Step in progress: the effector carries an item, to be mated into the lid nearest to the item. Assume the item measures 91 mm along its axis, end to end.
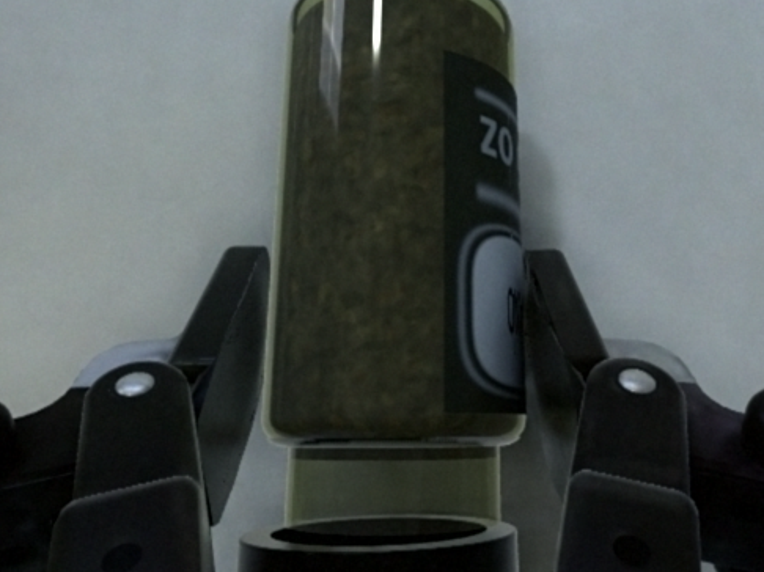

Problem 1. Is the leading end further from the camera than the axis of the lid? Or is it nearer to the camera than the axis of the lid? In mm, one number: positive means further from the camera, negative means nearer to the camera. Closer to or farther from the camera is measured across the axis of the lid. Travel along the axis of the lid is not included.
-1.7

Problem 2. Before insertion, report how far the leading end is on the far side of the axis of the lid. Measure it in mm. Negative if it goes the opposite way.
-1.7

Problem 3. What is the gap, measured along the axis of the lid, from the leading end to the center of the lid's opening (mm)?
1.5 mm

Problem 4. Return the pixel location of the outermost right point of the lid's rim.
[487, 526]

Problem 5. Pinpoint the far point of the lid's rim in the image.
[381, 517]

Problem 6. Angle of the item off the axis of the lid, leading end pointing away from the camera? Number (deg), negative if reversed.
0.0

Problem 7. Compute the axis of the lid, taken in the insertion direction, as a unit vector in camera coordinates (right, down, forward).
[0.02, 0.97, -0.26]

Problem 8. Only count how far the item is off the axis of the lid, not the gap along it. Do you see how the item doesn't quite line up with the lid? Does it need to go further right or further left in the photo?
It needs to go further left.

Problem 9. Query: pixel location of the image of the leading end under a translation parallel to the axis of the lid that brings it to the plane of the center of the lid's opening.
[393, 530]

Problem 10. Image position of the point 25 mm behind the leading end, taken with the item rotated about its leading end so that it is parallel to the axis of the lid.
[394, 364]

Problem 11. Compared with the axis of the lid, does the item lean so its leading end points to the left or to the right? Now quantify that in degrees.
left, 0.7°

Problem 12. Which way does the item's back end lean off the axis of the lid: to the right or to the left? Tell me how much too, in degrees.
right, 0.7°

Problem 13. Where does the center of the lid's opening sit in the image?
[380, 529]

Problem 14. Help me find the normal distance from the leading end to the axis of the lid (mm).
2.7 mm
